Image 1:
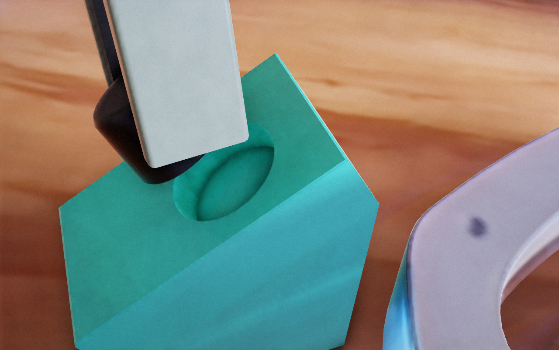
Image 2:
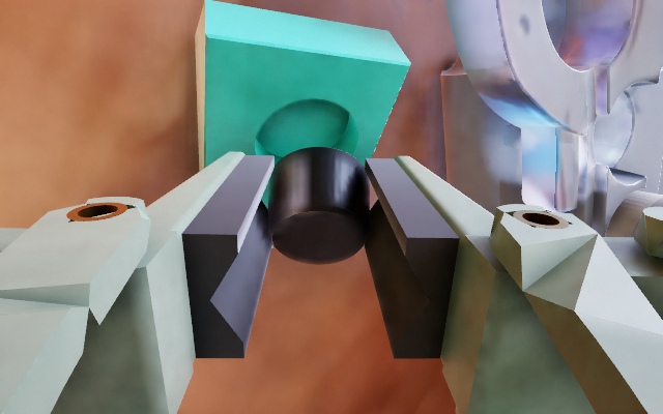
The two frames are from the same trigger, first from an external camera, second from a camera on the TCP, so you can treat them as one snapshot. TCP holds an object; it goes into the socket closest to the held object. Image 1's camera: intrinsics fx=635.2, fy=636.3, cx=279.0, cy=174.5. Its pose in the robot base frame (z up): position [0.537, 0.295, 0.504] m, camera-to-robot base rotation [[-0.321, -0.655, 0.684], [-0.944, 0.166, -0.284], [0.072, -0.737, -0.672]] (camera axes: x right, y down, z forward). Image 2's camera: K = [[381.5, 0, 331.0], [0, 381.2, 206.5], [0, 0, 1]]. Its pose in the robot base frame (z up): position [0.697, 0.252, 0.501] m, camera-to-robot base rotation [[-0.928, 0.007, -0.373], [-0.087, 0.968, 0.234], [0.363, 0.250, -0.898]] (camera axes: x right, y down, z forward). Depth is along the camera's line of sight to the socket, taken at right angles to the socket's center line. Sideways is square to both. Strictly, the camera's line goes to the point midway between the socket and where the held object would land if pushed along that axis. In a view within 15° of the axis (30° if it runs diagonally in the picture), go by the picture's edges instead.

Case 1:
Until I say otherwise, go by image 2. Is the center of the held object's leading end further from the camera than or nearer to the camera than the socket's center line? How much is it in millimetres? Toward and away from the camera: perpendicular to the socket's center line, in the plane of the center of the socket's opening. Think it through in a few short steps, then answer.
Image 2: leading end at [319, 184], socket at [307, 144]
Image 1: leading end at [183, 140], socket at [222, 169]
Let g be the gap along the axis, d the offset away from image 2's camera, and s the offset to the right in image 2
s ≈ 0.0 mm
In image 2 it looks 11.7 mm out along the axis: 0.65 g + 0.76 d = 11.7
In image 1 it looks 11.8 mm out along the axis: 0.77 g - 0.12 d - 0.63 s = 11.8
Solving: g = 15.6 mm, d = 2.0 mm
So: Further, 2.0 mm
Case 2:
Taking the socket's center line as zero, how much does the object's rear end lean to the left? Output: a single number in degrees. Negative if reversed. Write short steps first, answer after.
Leading end at [319, 184]
10 mm back along its center line: [319, 211]
If it were straight, that would be at [326, 210]
The difference has a component of 7.4 px to the left
At about 3.74 px/mm, that's 7.4 / 3.74 = 2.0 mm
Its rear end leans asin(2.0 / 10) = 12° that way, so its leading end points to the right
So: 12
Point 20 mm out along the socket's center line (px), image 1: [178, 123]
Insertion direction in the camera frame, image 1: [0.47, 0.55, 0.69]
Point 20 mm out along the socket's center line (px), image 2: [320, 190]
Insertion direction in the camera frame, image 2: [-0.22, -0.74, 0.64]
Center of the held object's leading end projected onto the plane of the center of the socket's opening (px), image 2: [309, 149]
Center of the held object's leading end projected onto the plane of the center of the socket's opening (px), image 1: [217, 175]
